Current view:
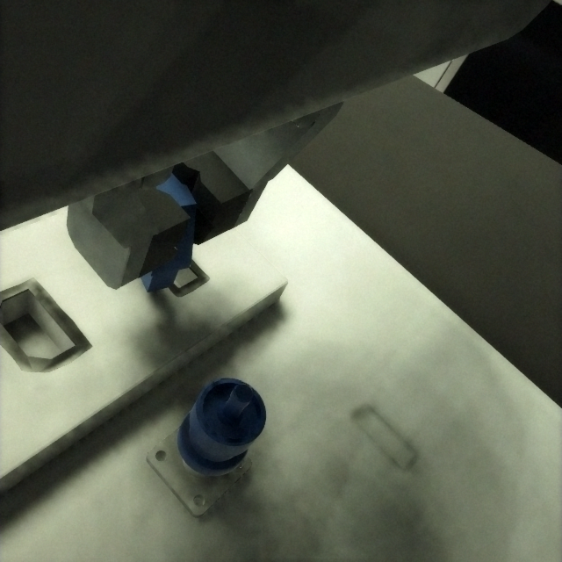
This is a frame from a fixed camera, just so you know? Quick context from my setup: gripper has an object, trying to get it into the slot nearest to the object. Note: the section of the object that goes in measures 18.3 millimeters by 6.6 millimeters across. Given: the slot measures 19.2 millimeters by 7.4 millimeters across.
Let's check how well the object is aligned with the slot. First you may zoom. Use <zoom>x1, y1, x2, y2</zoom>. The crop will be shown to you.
<zoom>10, 120, 250, 360</zoom>
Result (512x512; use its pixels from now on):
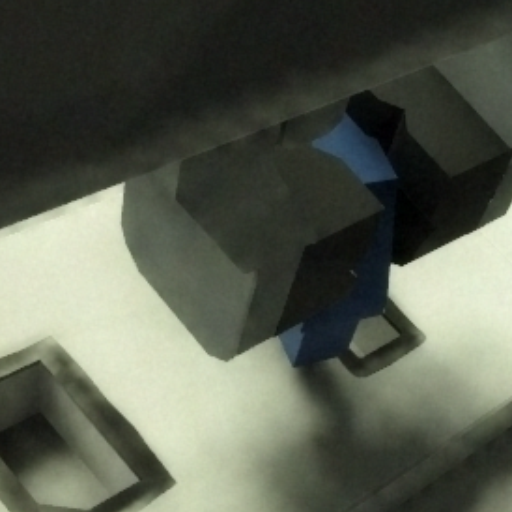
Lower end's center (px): (289, 297)
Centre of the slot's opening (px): (331, 293)
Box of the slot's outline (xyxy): [258, 232, 404, 359]
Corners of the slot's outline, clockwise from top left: (258, 253), (305, 232), (404, 333), (359, 359)
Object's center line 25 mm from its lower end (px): (334, 154)
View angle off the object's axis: 37°
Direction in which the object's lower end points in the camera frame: [-0.38, 0.54, 0.75]
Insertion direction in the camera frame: [-0.34, 0.60, 0.72]
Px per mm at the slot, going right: 8.3
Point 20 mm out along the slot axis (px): (365, 179)

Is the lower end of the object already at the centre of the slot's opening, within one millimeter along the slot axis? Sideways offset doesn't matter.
No
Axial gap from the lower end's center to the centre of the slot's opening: 0.004 m
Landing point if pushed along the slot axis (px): (284, 318)
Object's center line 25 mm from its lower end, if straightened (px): (328, 139)

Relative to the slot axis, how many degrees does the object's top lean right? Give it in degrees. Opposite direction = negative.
+2

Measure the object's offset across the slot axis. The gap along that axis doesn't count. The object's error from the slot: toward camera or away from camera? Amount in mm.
Toward camera, 6 mm.

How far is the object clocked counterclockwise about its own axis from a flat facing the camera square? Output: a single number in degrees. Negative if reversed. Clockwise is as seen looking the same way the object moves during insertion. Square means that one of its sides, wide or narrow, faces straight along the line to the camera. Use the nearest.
+35

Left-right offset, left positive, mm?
5 mm

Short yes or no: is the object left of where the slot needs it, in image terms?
Yes

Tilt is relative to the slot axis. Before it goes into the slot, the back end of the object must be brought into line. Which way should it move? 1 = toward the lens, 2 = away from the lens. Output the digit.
2

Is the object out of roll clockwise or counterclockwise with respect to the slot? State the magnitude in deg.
Clockwise, 16°

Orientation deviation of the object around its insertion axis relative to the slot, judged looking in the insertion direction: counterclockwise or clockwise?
clockwise
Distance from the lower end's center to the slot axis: 0.007 m
